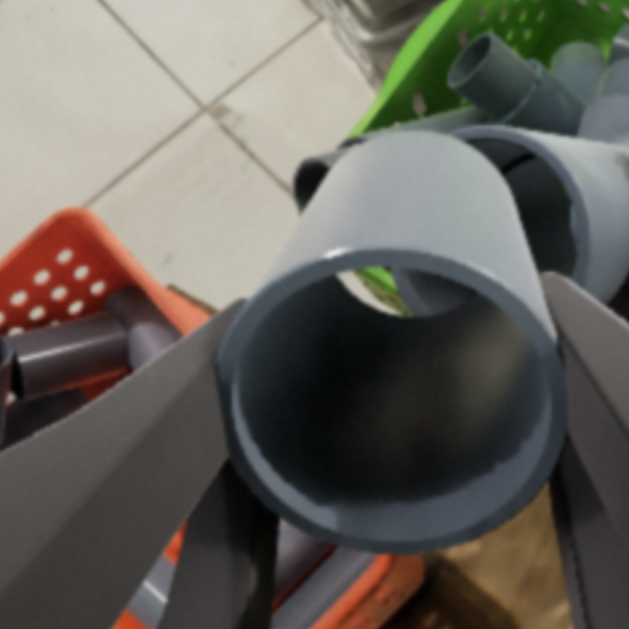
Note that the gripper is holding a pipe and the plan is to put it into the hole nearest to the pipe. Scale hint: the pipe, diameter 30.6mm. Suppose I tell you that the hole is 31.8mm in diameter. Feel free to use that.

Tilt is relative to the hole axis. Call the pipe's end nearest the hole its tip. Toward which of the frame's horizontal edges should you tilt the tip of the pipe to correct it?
Toward the bottom edge
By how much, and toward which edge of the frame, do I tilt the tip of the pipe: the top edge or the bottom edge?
16.5° toward the bottom edge
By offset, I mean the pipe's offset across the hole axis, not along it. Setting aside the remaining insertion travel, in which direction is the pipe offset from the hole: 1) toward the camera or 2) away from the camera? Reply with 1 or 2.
2
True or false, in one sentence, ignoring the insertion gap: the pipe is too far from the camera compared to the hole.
True, it is too far from the camera.
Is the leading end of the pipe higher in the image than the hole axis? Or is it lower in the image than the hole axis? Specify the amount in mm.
Higher, 2.3 mm
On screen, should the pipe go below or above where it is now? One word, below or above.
below
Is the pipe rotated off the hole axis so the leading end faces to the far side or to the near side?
Far side
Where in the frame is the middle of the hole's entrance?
(482, 239)
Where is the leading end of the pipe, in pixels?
(414, 232)
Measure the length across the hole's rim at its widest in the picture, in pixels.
197 px
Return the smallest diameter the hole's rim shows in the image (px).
180 px
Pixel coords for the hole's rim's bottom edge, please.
(493, 338)
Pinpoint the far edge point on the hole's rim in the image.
(396, 248)
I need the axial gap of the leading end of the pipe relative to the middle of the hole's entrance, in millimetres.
18.1 mm
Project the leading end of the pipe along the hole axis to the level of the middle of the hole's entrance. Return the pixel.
(467, 227)
